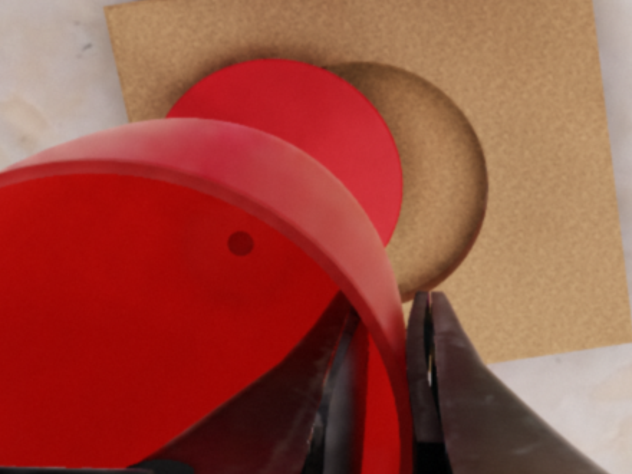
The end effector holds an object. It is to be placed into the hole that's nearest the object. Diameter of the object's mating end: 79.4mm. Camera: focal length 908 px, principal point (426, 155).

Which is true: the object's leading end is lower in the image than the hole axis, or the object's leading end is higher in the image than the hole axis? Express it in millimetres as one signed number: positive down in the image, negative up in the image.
-2.6
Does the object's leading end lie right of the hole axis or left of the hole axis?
Left
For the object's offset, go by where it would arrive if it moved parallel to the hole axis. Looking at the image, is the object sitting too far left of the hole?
Yes
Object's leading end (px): (276, 184)
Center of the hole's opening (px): (360, 189)
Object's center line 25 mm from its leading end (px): (264, 204)
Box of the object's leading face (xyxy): [149, 58, 402, 304]
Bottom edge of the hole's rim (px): (362, 309)
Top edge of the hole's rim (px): (359, 61)
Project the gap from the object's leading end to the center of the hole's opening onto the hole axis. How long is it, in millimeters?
Hard to tell from nearly end-on: probably 2 to 32 mm. A side view would help.
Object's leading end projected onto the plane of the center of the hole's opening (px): (279, 181)
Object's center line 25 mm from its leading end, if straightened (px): (262, 204)
